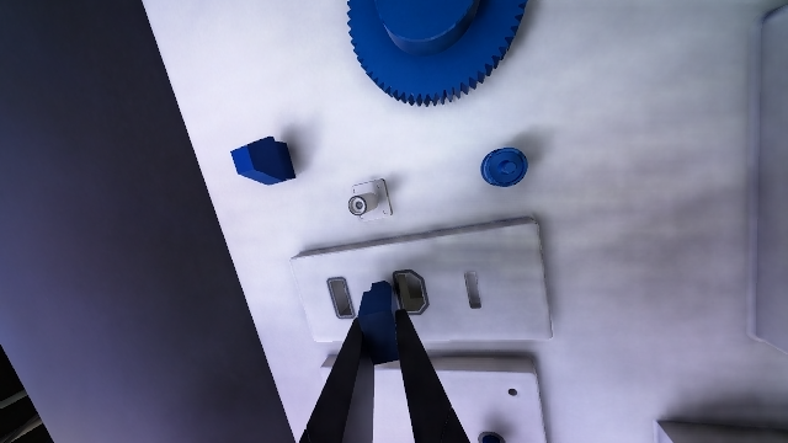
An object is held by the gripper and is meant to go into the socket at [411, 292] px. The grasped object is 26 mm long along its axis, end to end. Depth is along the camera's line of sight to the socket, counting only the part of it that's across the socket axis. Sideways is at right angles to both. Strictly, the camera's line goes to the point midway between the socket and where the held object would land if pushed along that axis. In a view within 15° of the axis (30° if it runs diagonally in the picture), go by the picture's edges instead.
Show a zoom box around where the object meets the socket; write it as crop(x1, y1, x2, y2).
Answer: crop(290, 250, 420, 380)
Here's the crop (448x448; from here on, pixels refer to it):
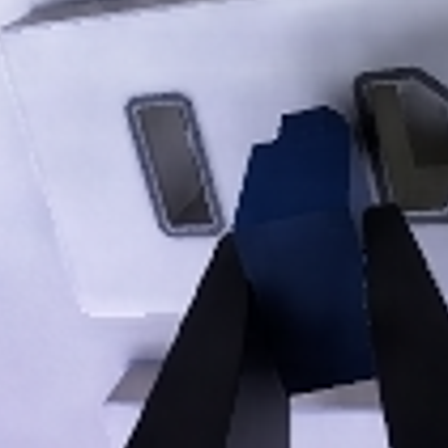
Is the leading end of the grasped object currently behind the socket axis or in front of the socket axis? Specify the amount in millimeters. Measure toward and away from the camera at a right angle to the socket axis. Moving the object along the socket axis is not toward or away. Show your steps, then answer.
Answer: Leading end at (327, 162), socket at (418, 147)
Gap along the axis ≈ 2.9 mm
Pushed straight in, it lands at (333, 151)
Its miss has a component of 43.6 px away from the viewer
Scale that way ≈ 6.42 px/mm
Offset = 43.6 / 6.42 = 6.8 mm
=> 6.8 mm behind
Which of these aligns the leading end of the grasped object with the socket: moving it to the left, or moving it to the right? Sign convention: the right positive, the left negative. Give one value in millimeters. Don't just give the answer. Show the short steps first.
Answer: Leading end at (327, 162), socket at (418, 147)
Gap along the axis ≈ 2.9 mm
Pushed straight in, it lands at (333, 151)
Its miss has a component of 74.3 px to the left
Scale that way ≈ 7.51 px/mm
Offset = 74.3 / 7.51 = 9.9 mm
=> 9.9
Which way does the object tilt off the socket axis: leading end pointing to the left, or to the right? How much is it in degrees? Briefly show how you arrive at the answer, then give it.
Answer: Leading end at (327, 162)
20 mm back along its center line: (319, 263)
If it were straight, that would be at (271, 255)
The difference has a component of 46.5 px to the right
At about 9.19 px/mm, that's 46.5 / 9.19 = 5.1 mm
Its back end leans asin(5.1 / 20) = 15° that way, so its leading end points to the left
=> 15° left
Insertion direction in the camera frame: [0.27, -0.21, 0.94]
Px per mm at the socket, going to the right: 7.7
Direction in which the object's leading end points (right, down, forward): [0.00, -0.24, 0.97]
